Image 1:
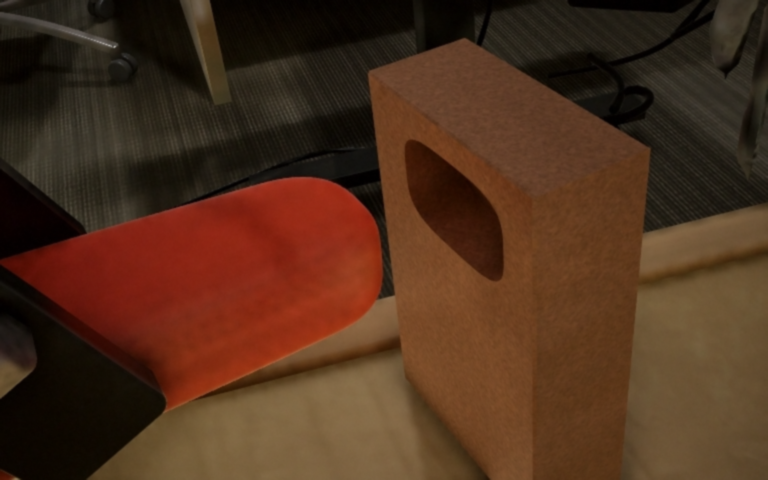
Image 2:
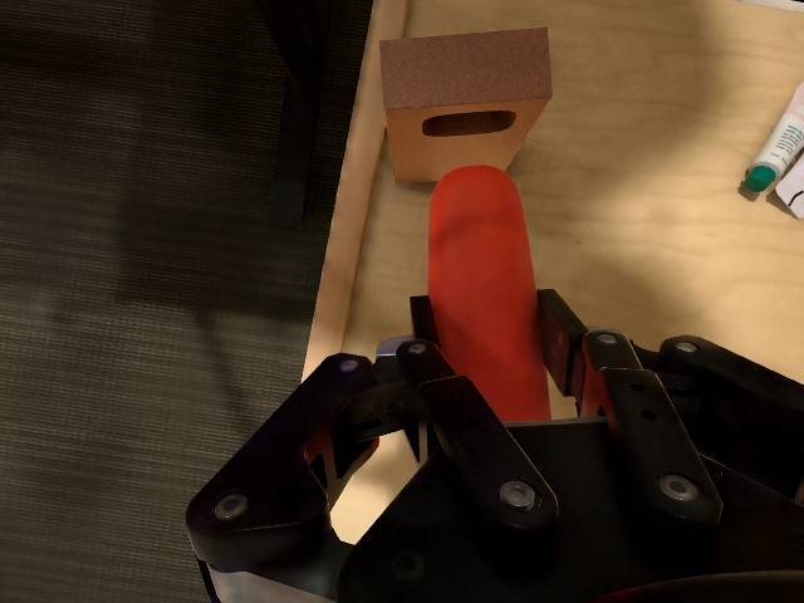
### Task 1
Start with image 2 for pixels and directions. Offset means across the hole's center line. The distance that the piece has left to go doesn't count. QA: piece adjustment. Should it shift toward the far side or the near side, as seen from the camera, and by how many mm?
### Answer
Far side, 2.7 mm
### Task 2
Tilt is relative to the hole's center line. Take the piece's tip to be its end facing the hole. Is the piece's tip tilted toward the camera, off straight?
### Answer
No.
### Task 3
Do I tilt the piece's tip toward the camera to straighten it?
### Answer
Yes.
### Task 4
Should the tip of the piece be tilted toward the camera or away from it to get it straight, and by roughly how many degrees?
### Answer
Toward the camera, 3°
